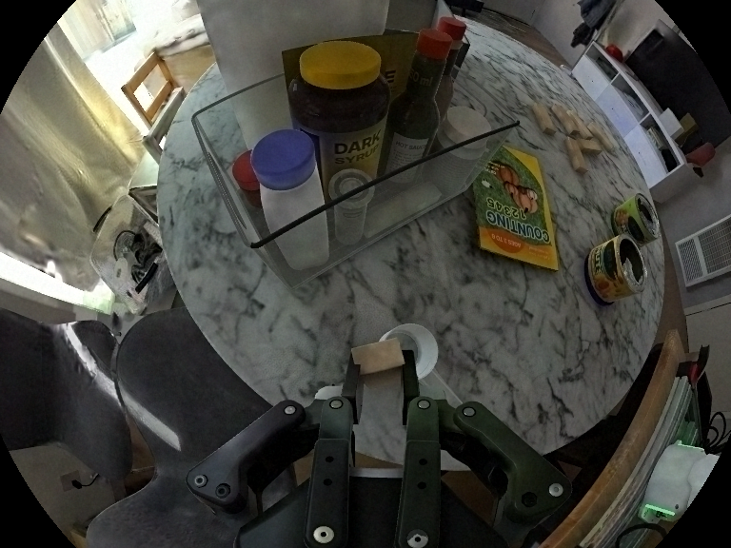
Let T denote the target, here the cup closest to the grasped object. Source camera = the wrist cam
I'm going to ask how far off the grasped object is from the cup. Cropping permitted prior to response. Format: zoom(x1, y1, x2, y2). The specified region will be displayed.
zoom(250, 270, 460, 480)
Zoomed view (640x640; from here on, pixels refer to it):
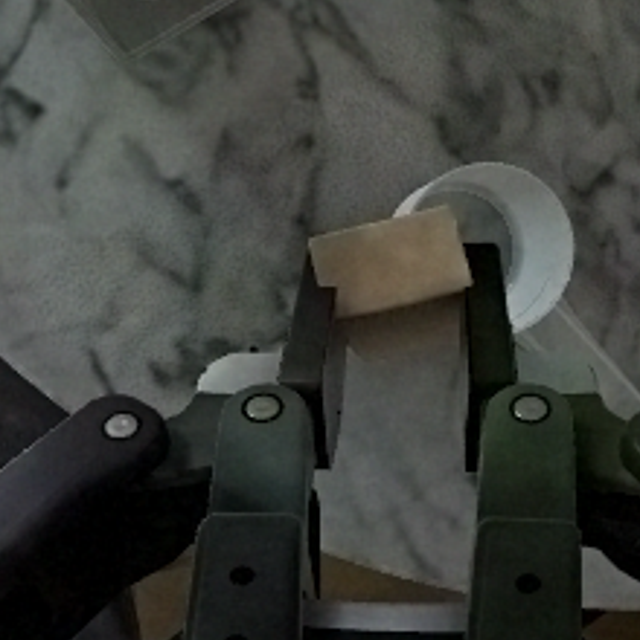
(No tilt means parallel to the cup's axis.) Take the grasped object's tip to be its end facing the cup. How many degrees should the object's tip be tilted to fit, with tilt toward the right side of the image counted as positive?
-10°
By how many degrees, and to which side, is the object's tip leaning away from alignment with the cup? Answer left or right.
10 degrees, right
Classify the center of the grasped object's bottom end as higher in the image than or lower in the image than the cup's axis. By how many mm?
18.3 mm lower
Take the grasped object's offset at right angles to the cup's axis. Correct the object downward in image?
No
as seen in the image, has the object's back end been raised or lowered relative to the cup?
it's been raised.
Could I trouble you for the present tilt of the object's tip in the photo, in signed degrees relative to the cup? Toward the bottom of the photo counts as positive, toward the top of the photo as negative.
+13°
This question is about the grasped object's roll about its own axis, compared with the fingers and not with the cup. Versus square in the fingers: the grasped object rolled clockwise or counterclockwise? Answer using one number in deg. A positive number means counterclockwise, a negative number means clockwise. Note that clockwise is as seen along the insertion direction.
14
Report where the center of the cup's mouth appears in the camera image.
(490, 250)
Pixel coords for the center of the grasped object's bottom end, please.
(404, 323)
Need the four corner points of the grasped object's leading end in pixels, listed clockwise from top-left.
(349, 306), (445, 283), (460, 340), (363, 364)
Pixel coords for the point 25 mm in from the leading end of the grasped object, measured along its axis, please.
(401, 309)
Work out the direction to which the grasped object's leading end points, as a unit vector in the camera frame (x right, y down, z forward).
[0.09, 0.48, 0.87]
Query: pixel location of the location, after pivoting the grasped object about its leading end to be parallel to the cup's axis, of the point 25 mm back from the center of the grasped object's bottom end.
(421, 333)
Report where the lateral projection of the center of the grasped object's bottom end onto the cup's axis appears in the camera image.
(494, 250)
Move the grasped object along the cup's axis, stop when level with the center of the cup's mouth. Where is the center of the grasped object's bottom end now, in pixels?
(402, 322)
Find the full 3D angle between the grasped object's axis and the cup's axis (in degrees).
16
